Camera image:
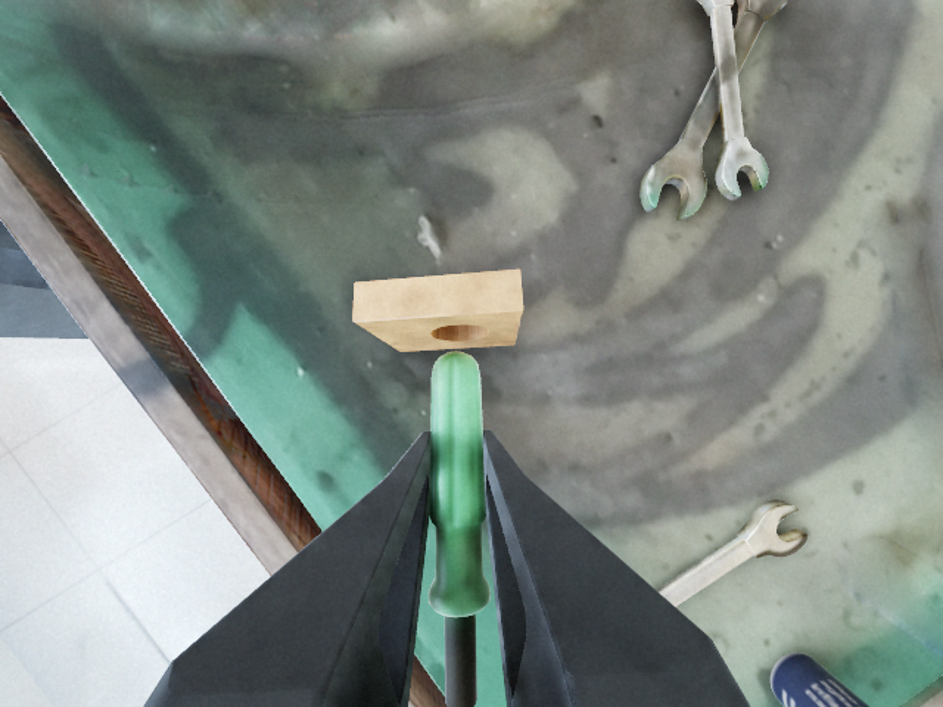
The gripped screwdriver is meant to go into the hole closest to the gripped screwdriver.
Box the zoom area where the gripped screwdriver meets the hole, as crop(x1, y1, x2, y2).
crop(270, 250, 560, 540)
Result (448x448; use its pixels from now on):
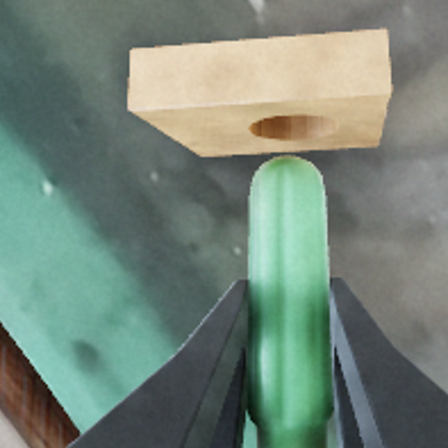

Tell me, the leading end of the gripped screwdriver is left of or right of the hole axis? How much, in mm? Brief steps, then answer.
Leading end at (287, 159), hole at (294, 128)
Gap along the axis ≈ 7.7 mm
Pushed straight in, it lands at (286, 131)
Its miss has a component of 7.7 px left
Scale that way ≈ 3.75 px/mm
Offset = 7.7 / 3.75 = 2.1 mm
Answer: 2.1 mm left

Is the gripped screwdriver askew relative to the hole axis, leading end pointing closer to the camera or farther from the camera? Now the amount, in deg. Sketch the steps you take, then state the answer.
If it were straight, the gripped screwdriver would be seen about 78° from end-on
It's seen about 70° from end-on
Its tail end leans 78 - 70 = 8° closer to the camera, so its leading end points farther from the camera
Answer: 8° farther

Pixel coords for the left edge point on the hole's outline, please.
(248, 130)

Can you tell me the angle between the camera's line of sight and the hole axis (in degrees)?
74

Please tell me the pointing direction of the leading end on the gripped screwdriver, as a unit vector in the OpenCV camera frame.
[-0.03, -0.94, 0.34]

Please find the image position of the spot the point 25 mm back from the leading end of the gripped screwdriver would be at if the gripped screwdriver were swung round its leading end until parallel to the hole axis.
(290, 255)

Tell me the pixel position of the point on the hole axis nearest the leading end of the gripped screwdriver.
(295, 157)
